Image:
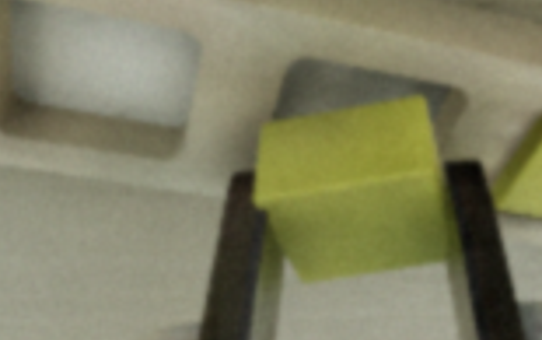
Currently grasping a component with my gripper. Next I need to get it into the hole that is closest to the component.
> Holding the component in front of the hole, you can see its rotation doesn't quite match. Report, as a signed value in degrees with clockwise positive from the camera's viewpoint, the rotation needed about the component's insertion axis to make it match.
+29 degrees

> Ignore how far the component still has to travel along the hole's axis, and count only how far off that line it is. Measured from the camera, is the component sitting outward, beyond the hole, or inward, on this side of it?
Outward

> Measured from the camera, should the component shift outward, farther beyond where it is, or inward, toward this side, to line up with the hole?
Inward

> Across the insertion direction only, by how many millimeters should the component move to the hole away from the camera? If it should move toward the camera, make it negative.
-1.9 mm

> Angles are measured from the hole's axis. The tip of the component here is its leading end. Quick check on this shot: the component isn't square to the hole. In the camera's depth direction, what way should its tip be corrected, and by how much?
Away from the camera, 3°

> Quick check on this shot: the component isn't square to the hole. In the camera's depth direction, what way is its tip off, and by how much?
Toward the camera, 3°

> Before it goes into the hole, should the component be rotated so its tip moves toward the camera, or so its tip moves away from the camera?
It should be rotated so its tip moves away from the camera.
